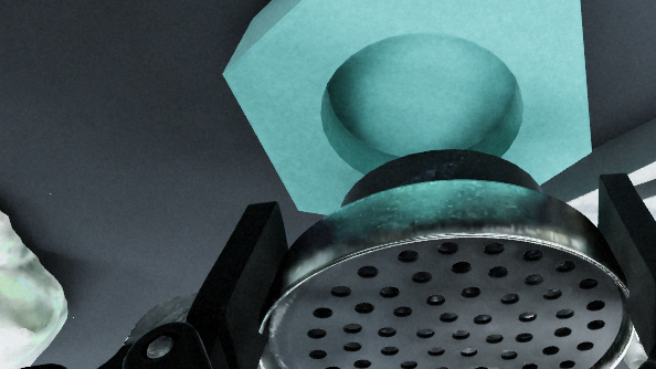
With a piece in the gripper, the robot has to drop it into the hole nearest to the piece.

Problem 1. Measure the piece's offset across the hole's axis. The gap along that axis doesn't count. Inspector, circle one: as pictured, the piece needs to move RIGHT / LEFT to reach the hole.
Left

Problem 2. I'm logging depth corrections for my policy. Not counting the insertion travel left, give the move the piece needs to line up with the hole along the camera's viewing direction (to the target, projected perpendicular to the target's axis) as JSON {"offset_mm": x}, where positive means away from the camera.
{"offset_mm": -14.4}
